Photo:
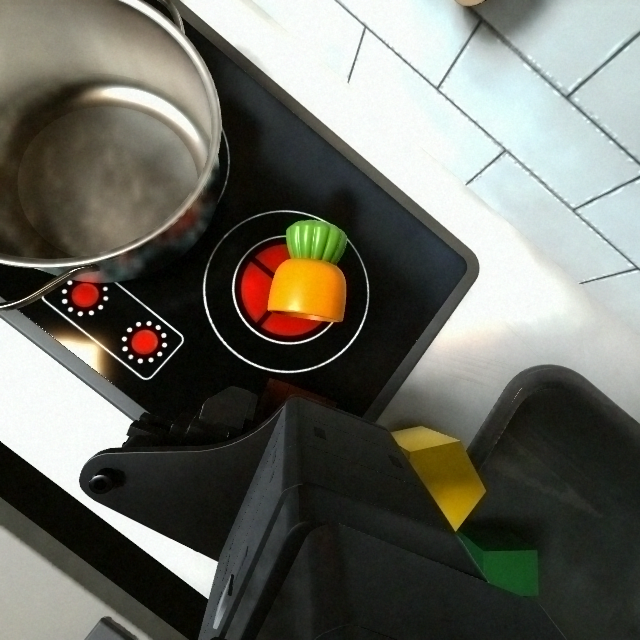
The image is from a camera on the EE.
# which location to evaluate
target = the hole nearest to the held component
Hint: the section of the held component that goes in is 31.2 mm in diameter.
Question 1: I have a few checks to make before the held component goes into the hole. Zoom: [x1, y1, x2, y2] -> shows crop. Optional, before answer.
[210, 240, 400, 430]
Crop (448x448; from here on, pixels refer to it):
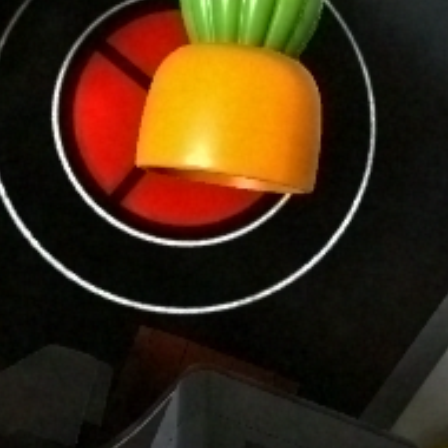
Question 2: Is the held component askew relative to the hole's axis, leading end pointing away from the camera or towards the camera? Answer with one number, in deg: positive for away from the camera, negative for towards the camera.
10
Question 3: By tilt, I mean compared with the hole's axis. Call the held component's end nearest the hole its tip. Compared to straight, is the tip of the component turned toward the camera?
No
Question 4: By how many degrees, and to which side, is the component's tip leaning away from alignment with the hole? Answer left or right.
13 degrees, right
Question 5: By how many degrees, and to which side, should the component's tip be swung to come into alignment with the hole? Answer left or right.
13 degrees, left
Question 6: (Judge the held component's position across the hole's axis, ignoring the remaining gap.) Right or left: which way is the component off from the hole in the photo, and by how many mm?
Right, 4.4 mm
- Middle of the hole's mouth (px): (224, 180)
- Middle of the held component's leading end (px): (221, 353)
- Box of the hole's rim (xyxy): [146, 166, 303, 192]
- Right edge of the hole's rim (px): (304, 191)
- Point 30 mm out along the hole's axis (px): (203, 323)
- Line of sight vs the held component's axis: 88°
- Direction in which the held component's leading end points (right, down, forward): [0.35, -0.91, 0.24]
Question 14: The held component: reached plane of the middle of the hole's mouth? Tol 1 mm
No
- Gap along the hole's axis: 33.4 mm
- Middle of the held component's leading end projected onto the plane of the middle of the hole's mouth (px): (247, 178)
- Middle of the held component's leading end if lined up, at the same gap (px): (200, 340)
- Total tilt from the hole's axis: 16°
